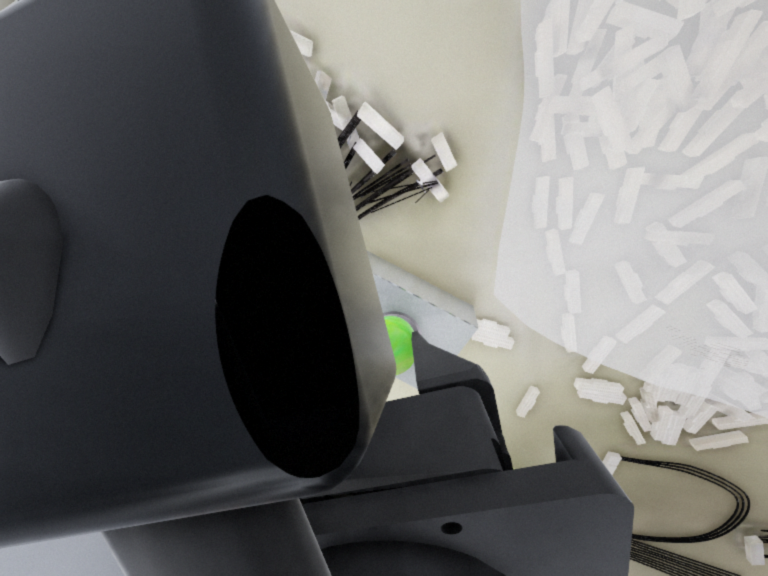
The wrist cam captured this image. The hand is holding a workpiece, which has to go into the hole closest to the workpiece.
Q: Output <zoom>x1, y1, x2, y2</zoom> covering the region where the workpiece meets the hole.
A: <zoom>330, 290, 450, 410</zoom>
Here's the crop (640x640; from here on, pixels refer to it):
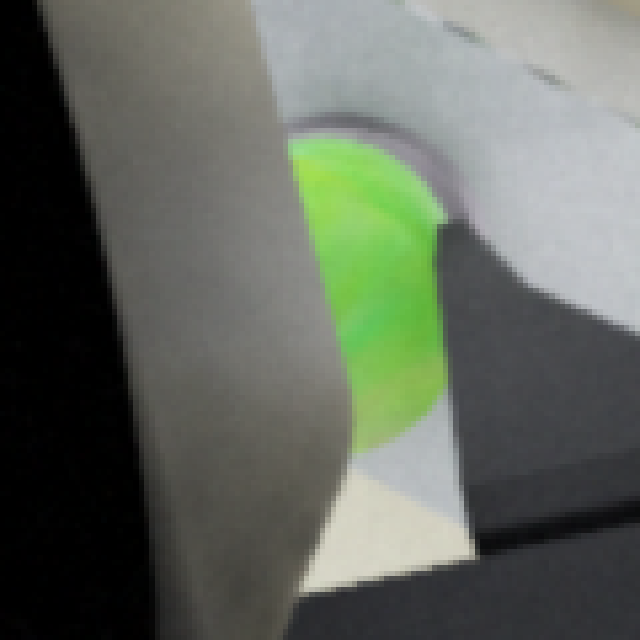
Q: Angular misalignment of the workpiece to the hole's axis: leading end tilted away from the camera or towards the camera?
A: away
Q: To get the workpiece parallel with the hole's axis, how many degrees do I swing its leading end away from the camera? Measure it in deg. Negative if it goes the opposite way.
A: -10
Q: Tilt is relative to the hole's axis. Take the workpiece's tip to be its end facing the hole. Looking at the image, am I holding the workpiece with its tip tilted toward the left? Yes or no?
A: Yes
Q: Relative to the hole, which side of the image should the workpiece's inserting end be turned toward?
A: Right
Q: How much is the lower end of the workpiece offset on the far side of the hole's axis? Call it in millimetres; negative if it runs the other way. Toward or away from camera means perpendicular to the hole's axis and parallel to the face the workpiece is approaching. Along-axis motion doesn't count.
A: -7.4
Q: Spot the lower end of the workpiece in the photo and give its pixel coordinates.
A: [324, 256]
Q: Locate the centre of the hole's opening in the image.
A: [350, 235]
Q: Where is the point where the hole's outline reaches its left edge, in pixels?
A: [235, 197]
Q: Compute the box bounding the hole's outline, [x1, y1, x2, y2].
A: [233, 127, 472, 337]
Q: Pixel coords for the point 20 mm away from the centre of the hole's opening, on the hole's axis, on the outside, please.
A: [322, 328]
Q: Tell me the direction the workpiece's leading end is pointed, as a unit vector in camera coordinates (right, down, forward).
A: [0.07, -0.24, 0.97]
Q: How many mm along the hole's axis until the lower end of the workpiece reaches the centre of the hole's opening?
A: 17.0 mm
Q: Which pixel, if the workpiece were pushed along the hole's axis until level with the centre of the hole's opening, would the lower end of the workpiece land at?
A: [348, 183]
